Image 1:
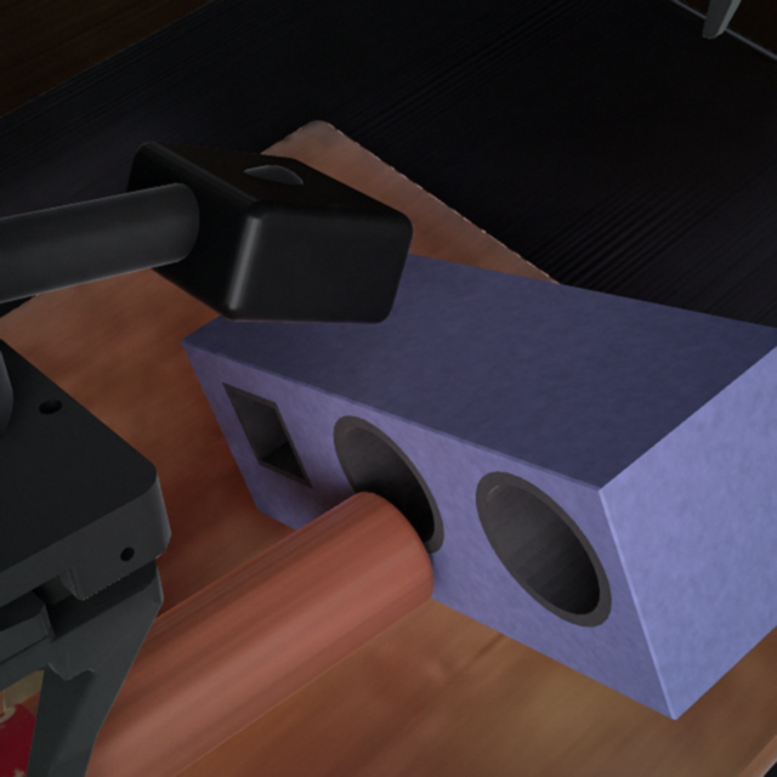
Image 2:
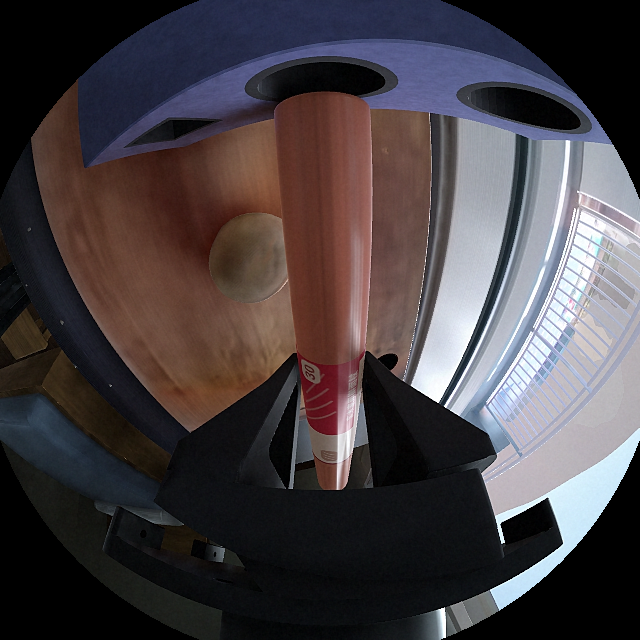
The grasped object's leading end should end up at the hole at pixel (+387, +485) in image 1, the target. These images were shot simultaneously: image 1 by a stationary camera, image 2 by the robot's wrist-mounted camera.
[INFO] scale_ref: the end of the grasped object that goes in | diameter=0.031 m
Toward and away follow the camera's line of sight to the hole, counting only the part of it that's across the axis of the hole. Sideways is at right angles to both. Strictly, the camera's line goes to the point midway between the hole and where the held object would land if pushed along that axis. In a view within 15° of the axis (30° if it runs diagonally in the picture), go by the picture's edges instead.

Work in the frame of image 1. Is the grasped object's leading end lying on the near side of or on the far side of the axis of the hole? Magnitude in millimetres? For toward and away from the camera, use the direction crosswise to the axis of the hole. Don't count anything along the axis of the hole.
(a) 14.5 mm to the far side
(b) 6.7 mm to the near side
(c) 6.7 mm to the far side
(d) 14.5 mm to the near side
a
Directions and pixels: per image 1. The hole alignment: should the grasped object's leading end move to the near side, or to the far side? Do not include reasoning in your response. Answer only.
Near side
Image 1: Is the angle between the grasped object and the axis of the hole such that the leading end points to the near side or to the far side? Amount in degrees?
3 degrees to the far side
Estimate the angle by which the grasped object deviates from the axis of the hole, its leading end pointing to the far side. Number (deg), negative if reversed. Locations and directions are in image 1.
3
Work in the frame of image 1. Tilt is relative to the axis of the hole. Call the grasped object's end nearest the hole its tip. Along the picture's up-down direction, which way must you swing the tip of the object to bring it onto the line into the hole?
Upward
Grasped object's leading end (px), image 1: [394, 545]
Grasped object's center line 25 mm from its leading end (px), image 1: [312, 599]
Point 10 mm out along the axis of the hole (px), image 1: [354, 509]
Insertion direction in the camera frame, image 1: [0.74, -0.52, 0.43]
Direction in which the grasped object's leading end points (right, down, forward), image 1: [0.76, -0.45, 0.47]
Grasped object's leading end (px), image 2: [321, 105]
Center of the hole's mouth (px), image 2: [321, 84]
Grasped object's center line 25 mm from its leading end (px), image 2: [325, 173]
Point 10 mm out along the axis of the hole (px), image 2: [323, 117]
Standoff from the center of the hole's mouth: 1.7 mm
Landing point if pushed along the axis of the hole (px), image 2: [321, 101]
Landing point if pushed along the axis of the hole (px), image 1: [400, 541]
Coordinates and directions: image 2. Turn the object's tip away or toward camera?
toward
